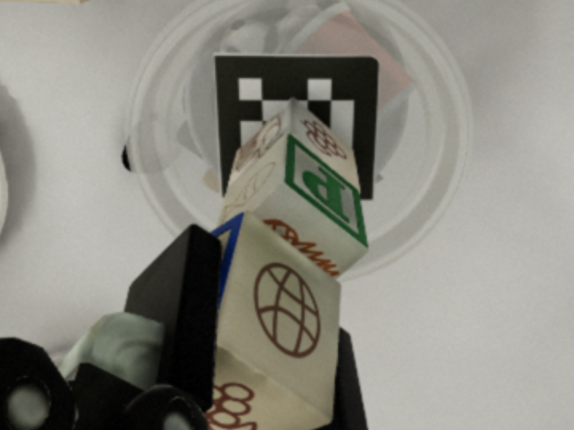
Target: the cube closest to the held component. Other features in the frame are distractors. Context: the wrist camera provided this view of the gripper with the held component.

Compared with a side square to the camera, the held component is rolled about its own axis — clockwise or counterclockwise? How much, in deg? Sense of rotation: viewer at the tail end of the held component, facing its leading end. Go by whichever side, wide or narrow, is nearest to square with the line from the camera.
clockwise, 35°
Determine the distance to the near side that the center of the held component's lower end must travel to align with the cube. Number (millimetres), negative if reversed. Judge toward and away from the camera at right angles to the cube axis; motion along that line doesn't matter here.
-6.3
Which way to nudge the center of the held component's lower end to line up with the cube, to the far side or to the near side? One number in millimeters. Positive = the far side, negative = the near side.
6.3
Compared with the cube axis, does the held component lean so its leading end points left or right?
right
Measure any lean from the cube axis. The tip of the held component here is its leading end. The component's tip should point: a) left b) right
a
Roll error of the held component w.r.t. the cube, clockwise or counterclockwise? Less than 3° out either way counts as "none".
clockwise
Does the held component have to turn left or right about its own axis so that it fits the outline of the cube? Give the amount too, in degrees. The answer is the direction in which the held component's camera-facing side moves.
left, 5°
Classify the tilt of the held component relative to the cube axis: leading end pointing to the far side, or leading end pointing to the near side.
near side
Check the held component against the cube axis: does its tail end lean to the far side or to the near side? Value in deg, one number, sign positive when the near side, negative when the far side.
-14
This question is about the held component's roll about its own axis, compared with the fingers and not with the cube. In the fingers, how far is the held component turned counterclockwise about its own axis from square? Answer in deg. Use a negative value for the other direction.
-3
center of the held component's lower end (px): [249, 273]
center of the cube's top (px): [288, 253]
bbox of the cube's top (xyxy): [206, 180, 371, 318]
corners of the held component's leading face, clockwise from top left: [158, 263], [246, 206], [343, 284], [252, 329]
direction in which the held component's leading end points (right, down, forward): [0.14, -0.56, 0.82]
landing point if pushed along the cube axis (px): [255, 229]
